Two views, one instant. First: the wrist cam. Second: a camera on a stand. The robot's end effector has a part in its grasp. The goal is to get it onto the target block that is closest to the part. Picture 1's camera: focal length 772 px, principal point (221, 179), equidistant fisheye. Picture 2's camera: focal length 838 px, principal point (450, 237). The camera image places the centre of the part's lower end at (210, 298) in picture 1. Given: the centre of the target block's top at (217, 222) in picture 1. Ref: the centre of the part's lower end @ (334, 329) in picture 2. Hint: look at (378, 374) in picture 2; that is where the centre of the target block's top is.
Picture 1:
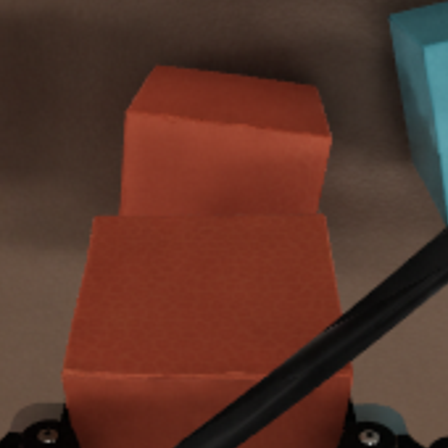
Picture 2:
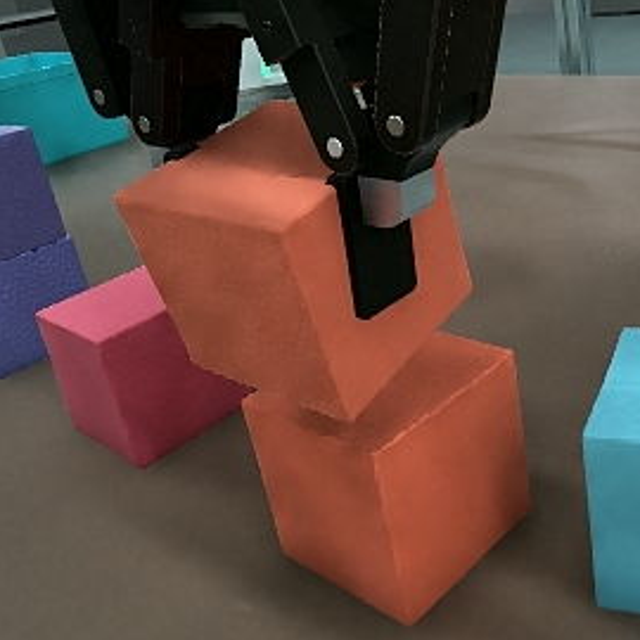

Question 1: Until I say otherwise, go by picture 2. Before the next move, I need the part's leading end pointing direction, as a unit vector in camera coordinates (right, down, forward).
[0.19, 0.84, 0.51]
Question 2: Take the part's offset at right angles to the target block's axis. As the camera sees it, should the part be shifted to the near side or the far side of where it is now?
the far side
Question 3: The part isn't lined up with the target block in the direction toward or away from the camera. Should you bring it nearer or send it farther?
Farther
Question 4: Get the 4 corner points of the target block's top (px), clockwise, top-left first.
(239, 398), (383, 313), (515, 349), (371, 457)
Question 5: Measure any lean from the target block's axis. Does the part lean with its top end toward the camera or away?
toward
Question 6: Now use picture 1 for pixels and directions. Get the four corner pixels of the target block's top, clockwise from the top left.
(125, 110), (333, 136), (298, 321), (113, 297)
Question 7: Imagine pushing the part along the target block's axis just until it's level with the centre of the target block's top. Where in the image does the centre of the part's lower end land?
(214, 260)
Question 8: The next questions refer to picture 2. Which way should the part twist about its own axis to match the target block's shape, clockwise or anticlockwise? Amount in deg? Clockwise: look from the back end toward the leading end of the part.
6° clockwise
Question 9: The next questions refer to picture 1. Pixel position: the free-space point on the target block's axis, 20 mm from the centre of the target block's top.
(213, 253)
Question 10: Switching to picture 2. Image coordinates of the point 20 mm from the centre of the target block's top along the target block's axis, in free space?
(366, 317)
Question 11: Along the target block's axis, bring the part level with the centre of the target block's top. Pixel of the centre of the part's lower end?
(348, 394)
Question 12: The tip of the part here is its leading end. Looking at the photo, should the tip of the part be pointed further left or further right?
It should be pointed further left.
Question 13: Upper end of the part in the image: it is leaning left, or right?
left
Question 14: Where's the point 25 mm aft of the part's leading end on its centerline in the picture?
(310, 258)
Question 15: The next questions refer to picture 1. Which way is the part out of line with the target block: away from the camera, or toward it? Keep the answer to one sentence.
It is out of line away from the camera.
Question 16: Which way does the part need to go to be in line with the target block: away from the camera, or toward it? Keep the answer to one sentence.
It needs to go toward the camera.
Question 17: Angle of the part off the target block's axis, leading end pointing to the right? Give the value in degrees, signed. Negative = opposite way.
-5
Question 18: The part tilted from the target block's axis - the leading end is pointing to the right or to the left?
Left
